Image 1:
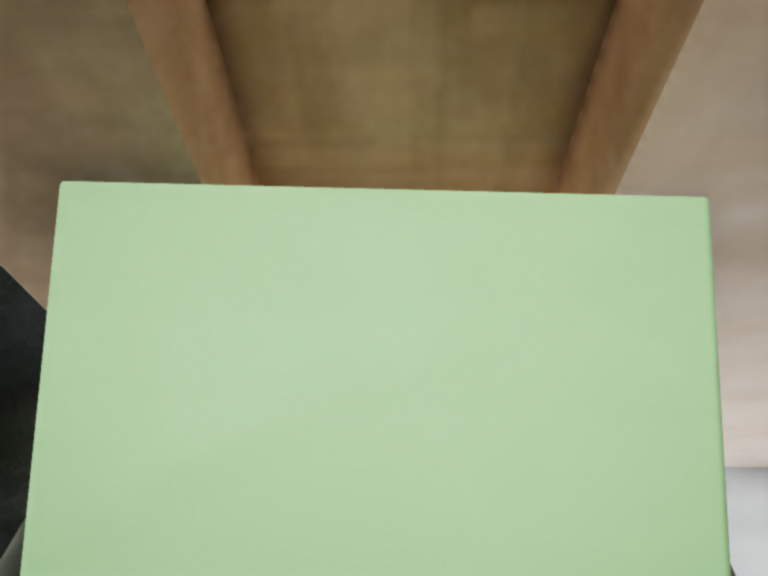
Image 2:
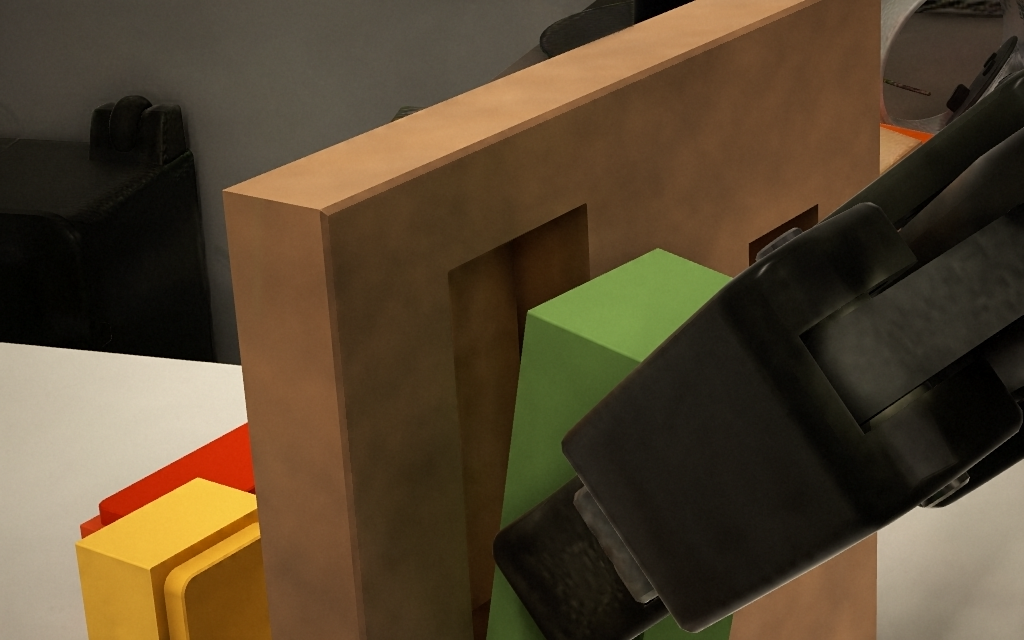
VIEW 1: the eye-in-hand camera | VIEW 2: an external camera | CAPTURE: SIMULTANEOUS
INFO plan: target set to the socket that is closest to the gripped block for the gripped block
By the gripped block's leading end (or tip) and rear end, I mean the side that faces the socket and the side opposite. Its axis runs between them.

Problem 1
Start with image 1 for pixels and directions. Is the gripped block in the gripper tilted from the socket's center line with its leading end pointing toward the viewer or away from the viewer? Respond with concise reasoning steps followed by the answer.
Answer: If it were straight, the gripped block would be seen about 69° from end-on
It's seen about 79° from end-on
Its rear end leans 79 - 69 = 10° away from the viewer, so its leading end points toward the viewer
Final answer: toward

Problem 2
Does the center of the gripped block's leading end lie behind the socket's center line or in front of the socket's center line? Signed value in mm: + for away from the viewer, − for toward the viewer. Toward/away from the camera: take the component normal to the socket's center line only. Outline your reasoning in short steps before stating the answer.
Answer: Image 1: leading end at [379, 310], socket at [408, 211]
Image 2: leading end at [567, 475], socket at [532, 443]
Let g be the gap along the axis, d the offset away from image 1's camera, and s the offset to the right in image 1
s ≈ -2.4 mm
In image 1 it looks 8.2 mm out along the axis: 0.89 g + 0.46 d + 0.01 s = 8.2
In image 2 it looks 3.1 mm across the axis (down is positive): 0.87 d - 0.5 s = 3.1
Solving: g = 8.1 mm, d = 2.2 mm
Final answer: 2.2

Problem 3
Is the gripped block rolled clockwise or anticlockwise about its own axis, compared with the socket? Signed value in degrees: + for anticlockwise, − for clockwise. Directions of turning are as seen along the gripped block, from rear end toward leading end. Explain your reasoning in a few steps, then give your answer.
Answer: Across its leading end, its midline runs from [188, 305] to [569, 314]
Matched to the socket, that would run from [189, 307] to [571, 313]
So it's rolled about 2° clockwise
Final answer: -2

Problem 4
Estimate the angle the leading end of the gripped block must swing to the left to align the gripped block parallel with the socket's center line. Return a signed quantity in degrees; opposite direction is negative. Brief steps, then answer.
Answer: Leading end at [379, 310]
20 mm back along its center line: [373, 561]
If it were straight, that would be at [375, 560]
The difference has a component of 2.4 px to the left
At about 13.08 px/mm, that's 2.4 / 13.08 = 0.2 mm
Its rear end leans asin(0.2 / 20) = 1° that way, so its leading end points to the right
Final answer: 1
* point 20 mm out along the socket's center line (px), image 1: [407, 447]
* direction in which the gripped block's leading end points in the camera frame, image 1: [0.02, -0.98, 0.21]
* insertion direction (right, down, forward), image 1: [0.01, -0.92, 0.38]
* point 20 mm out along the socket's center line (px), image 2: [645, 473]
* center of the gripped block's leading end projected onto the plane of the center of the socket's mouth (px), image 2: [523, 463]
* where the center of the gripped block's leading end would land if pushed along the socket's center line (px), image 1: [380, 223]

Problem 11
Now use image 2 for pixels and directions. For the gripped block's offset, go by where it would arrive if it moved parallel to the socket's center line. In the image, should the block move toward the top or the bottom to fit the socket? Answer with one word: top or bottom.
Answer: top

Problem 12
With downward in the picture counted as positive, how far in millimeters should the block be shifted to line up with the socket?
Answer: -3.2 mm
